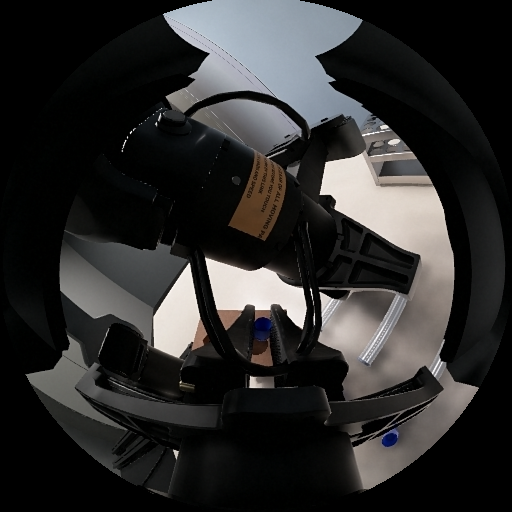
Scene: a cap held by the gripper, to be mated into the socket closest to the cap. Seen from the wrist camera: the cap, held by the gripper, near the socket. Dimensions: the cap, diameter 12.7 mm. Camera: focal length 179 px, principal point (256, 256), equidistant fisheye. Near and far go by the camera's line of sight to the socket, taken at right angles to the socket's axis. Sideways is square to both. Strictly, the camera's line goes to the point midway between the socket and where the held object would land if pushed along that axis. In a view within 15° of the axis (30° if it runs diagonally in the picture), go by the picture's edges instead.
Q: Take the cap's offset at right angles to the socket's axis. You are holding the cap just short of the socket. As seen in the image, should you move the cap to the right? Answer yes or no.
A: No

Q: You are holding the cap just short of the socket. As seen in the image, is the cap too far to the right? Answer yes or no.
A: Yes

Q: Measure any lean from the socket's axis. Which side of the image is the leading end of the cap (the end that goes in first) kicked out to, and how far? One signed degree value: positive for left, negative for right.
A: 15°

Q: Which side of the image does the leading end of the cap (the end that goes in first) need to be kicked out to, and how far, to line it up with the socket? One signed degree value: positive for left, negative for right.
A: -15°

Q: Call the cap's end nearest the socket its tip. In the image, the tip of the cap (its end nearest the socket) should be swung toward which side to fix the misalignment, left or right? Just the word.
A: right
